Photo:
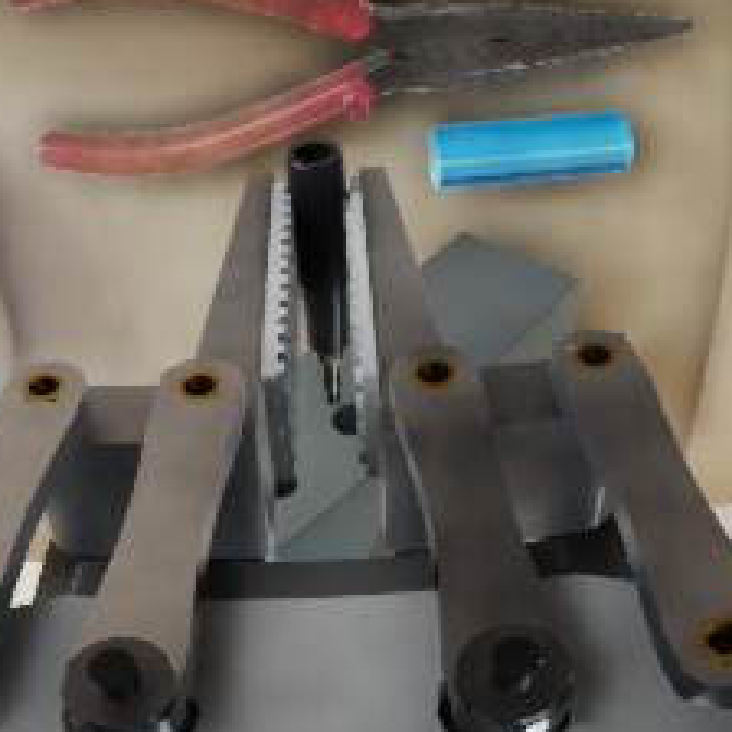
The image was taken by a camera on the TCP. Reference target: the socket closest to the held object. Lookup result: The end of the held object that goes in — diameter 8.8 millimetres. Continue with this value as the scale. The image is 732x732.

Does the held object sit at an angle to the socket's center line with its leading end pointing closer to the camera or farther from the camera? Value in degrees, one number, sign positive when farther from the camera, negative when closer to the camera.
+1
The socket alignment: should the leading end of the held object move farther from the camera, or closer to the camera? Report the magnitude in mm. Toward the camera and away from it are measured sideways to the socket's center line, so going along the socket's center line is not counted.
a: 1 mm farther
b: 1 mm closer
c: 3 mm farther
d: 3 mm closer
d
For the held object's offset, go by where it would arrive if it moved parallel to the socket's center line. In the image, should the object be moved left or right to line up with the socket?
Right
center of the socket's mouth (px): [354, 419]
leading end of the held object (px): [333, 403]
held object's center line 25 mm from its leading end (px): [326, 314]
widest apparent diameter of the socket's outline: 46 px
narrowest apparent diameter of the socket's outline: 32 px
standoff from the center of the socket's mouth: 2 mm
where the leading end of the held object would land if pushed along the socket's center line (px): [334, 410]
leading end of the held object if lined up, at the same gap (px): [353, 411]
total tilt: 1°
